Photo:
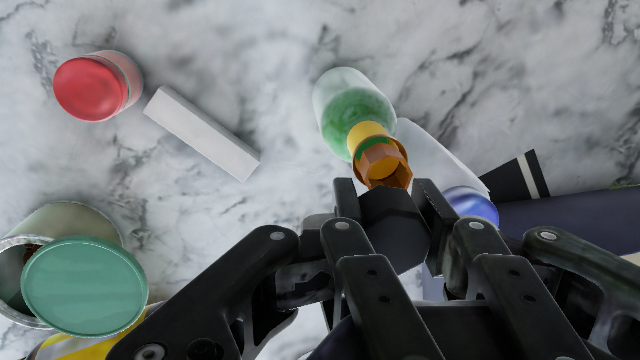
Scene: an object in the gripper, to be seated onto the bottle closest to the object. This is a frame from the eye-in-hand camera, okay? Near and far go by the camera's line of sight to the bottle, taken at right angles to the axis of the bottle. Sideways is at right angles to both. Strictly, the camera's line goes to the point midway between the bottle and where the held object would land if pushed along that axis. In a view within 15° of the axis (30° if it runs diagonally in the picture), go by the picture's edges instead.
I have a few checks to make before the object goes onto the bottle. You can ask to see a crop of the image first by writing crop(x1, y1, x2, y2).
crop(300, 90, 470, 260)
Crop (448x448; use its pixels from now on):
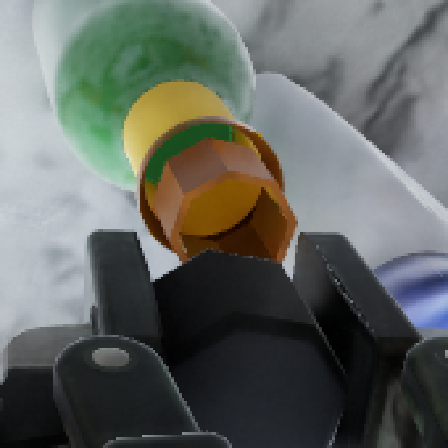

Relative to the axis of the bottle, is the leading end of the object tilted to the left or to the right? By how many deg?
1° right

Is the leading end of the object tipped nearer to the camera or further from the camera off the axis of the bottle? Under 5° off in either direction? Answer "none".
none

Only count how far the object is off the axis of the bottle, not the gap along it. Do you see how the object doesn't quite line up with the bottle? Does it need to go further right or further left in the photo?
It needs to go further right.

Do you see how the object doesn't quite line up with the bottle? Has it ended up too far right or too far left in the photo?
It's ended up too far left.
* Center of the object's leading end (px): (217, 329)
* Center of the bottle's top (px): (233, 231)
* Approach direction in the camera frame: [-0.07, -0.38, 0.92]
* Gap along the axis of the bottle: 32.2 mm
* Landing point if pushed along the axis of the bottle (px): (178, 242)
